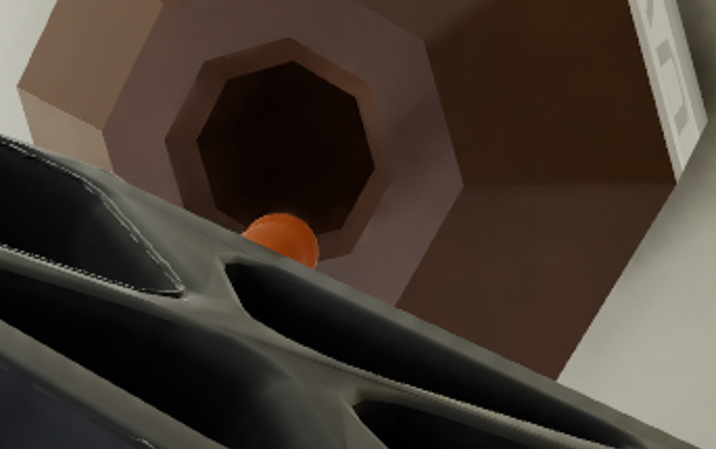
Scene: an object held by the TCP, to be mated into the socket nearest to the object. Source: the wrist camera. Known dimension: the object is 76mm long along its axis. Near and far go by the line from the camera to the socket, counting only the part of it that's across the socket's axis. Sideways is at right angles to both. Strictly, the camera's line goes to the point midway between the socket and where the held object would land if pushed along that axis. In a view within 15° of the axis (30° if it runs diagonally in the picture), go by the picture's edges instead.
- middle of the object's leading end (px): [290, 244]
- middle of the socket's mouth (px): [277, 157]
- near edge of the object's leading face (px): [320, 228]
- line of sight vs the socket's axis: 19°
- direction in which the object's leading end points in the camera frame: [0.28, -0.16, 0.95]
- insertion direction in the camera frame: [0.28, -0.16, 0.95]
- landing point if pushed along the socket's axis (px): [314, 229]
